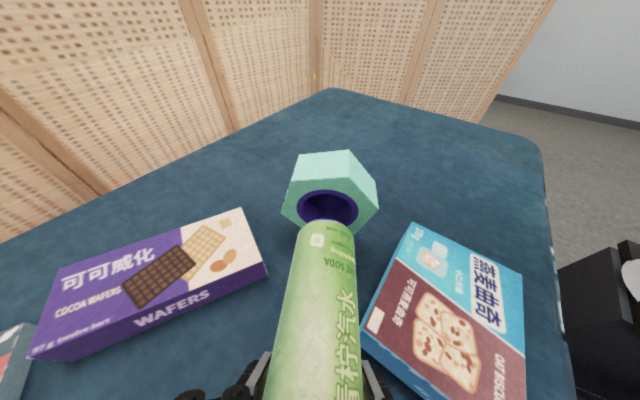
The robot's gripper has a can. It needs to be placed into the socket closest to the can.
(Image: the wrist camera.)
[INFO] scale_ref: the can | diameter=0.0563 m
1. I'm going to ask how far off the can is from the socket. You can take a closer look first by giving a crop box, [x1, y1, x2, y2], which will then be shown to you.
[130, 70, 460, 400]
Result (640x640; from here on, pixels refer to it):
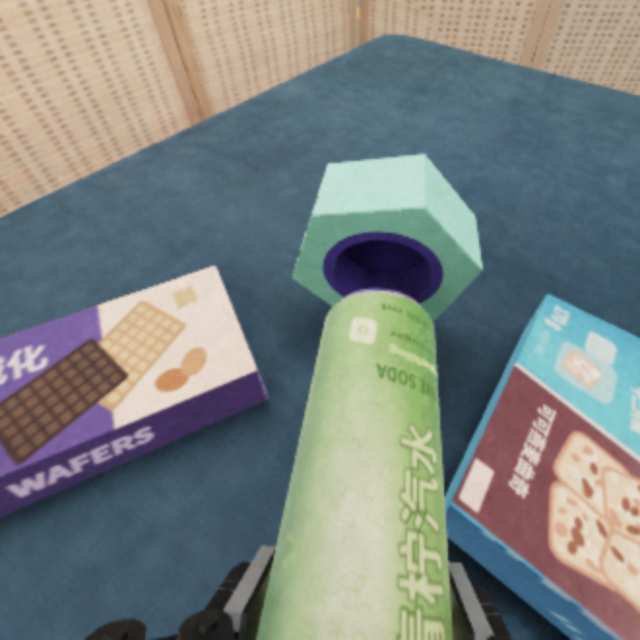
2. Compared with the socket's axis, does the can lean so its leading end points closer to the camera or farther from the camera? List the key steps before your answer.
If it were straight, the can would be seen about 57° from end-on
It's seen about 51° from end-on
Its tail end leans 57 - 51 = 6° closer to the camera, so its leading end points farther from the camera
=> farther
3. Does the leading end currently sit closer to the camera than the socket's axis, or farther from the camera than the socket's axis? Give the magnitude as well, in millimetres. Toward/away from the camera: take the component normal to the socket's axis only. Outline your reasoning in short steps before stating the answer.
Leading end at (379, 319), socket at (382, 274)
Gap along the axis ≈ 36.1 mm
Pushed straight in, it lands at (384, 268)
Its miss has a component of 7.2 px closer to the camera
Scale that way ≈ 1.07 px/mm
Offset = 7.2 / 1.07 = 6.7 mm
=> 6.7 mm closer
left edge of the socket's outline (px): (333, 270)
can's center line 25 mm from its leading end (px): (376, 360)
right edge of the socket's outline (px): (431, 279)
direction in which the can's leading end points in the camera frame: [0.08, -0.65, 0.75]
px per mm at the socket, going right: 1.6
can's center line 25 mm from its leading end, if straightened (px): (375, 363)
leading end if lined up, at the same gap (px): (377, 326)
